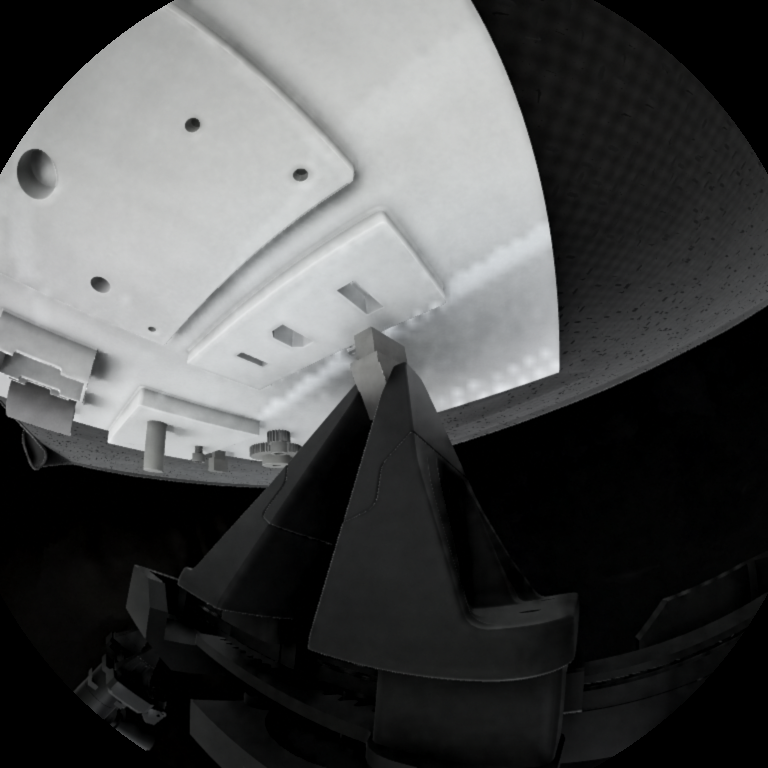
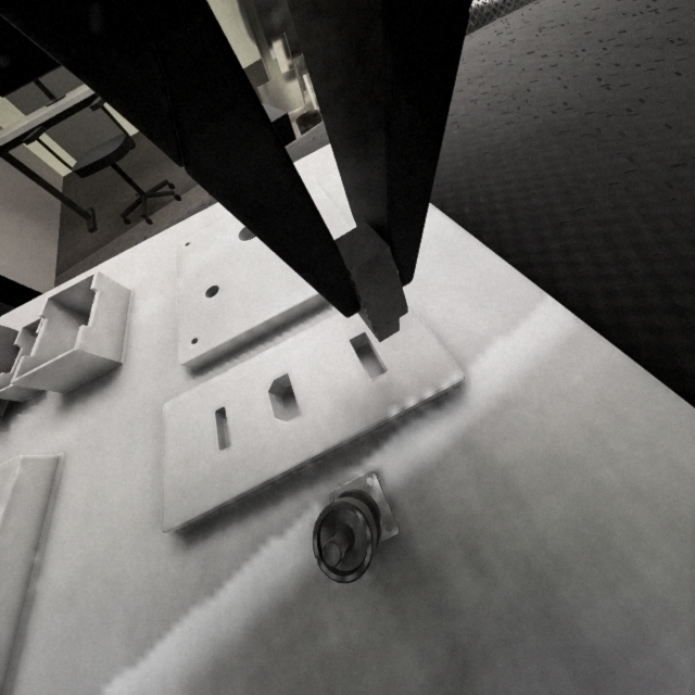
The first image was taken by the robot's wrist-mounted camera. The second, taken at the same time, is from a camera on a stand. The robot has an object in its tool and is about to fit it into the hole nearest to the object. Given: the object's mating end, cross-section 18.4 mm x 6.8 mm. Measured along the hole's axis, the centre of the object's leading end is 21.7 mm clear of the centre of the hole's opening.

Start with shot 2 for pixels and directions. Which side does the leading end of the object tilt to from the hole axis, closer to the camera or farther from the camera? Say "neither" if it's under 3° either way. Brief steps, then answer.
If it were straight, the object would be seen about 35° from end-on
It's seen about 33° from end-on
Its rear end leans 35 - 33 = 2° closer to the camera, so its leading end points farther from the camera
So: neither
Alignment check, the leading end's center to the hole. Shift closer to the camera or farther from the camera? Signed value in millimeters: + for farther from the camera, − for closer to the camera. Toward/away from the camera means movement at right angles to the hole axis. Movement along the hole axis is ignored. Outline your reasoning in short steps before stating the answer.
Shot 2: leading end at x=372, y=314, hole at x=367, y=354
Shot 1: leading end at x=380, y=341, hole at x=361, y=299
Let g be the gap along the axis, d the offset away from shot 2's camera, and s the offset to the right in shot 2
s ≈ 5.5 mm
In shot 2 it looks 10.8 mm out along the axis: 0.42 g + 0.9 d - 0.07 s = 10.8
In shot 1 it looks 14.2 mm out along the axis: 0.77 g - 0.61 d - 0.2 s = 14.2
Solving: g = 21.7 mm, d = 2.3 mm
So: -2.3
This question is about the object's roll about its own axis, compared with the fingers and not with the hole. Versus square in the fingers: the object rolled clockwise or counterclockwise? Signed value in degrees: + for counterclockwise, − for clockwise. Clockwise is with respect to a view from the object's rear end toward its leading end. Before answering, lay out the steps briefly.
Across its leading end, its midline runs from x=363, y=320 to x=382, y=309
Square in the fingers, that would run from x=362, y=320 to x=382, y=309
So it's rolled about 2° counterclockwise
So: 2
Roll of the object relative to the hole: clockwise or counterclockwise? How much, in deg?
5° counterclockwise
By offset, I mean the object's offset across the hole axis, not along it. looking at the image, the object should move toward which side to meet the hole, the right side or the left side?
the left side
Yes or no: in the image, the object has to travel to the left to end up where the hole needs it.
Yes
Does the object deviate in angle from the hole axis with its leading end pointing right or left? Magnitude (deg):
0°
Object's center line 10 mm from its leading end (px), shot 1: x=384, y=369
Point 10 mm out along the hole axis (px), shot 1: x=363, y=320
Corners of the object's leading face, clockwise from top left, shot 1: x=353, y=335, x=371, y=326, x=404, y=346, x=388, y=354
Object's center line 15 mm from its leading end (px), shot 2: x=365, y=281
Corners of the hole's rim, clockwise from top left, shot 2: x=348, y=340, x=365, y=331, x=388, y=371, x=370, y=380
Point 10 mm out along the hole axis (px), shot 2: x=363, y=343
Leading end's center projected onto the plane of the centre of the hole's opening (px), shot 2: x=379, y=345
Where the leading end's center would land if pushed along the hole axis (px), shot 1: x=372, y=291
